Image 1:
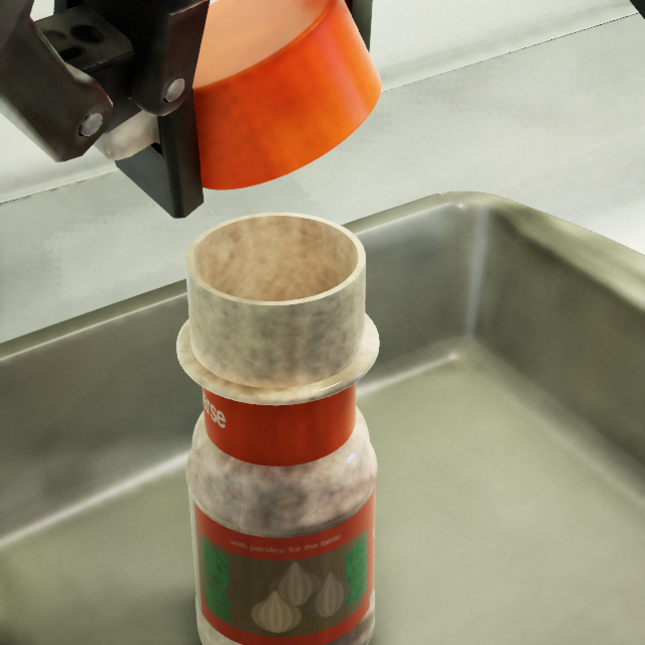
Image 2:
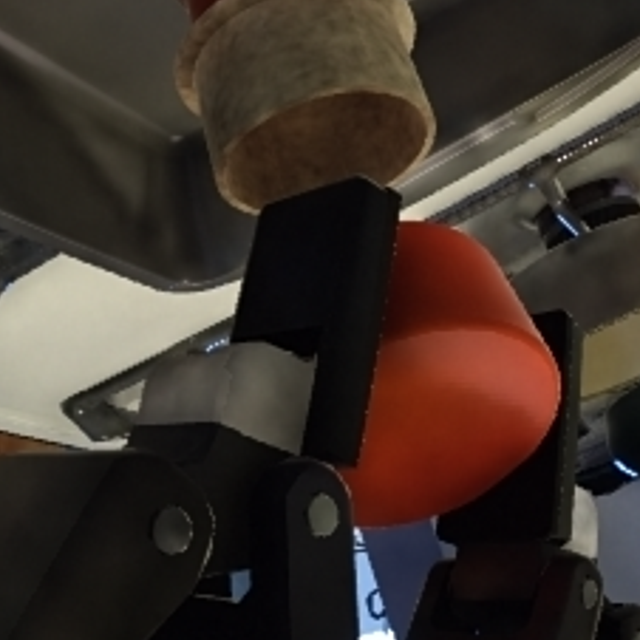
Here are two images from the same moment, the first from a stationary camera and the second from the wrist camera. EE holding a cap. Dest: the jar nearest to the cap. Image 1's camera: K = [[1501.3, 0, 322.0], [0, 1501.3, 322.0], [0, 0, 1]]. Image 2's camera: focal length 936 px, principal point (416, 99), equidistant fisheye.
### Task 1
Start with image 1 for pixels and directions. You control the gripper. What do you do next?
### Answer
Swing the cap's rear end 23.8 degrees right, pivoting on its leading end. Move the cap 2.3 mm left and 0.5 mm farther from the camera. Then push it straight on.
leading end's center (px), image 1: (283, 125)
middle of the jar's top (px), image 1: (275, 255)
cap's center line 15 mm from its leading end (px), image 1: (250, 63)
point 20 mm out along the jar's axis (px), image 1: (273, 173)
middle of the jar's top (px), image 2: (327, 158)
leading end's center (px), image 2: (374, 331)
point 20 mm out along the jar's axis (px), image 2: (358, 262)
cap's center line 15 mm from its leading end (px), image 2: (402, 400)
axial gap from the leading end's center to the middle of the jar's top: 31.1 mm
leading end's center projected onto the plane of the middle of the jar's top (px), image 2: (324, 166)
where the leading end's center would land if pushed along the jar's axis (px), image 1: (286, 256)
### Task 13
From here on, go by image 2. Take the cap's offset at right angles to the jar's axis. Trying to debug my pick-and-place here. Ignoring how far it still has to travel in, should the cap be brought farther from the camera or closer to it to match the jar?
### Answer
Closer
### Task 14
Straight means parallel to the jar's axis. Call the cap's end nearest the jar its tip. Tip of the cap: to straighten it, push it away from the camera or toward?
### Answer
Toward
